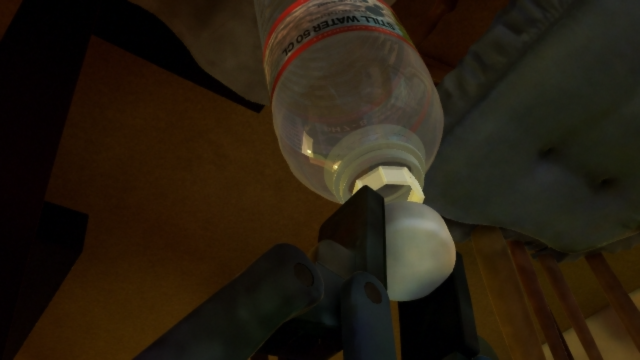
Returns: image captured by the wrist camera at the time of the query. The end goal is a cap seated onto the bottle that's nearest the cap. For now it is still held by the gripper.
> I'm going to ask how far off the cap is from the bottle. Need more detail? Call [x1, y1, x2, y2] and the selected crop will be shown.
[260, 130, 480, 350]
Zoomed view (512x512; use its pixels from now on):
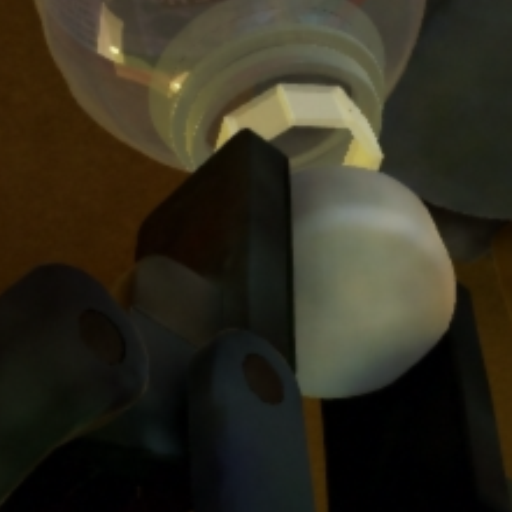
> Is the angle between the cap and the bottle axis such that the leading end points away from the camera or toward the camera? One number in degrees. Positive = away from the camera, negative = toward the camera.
14.9
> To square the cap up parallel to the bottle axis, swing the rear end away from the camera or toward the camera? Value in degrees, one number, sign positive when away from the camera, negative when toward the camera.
14.9
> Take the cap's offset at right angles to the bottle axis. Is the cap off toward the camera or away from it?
toward
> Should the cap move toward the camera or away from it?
away
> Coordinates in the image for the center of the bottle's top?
(302, 177)
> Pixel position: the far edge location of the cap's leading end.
(357, 346)
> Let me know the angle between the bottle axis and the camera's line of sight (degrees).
46.6°
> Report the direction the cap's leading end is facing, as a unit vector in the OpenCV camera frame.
[-0.07, -0.45, 0.89]
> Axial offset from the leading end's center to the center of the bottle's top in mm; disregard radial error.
19 mm
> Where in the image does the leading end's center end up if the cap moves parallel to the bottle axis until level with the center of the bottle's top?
(289, 160)
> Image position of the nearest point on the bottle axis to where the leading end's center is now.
(339, 279)
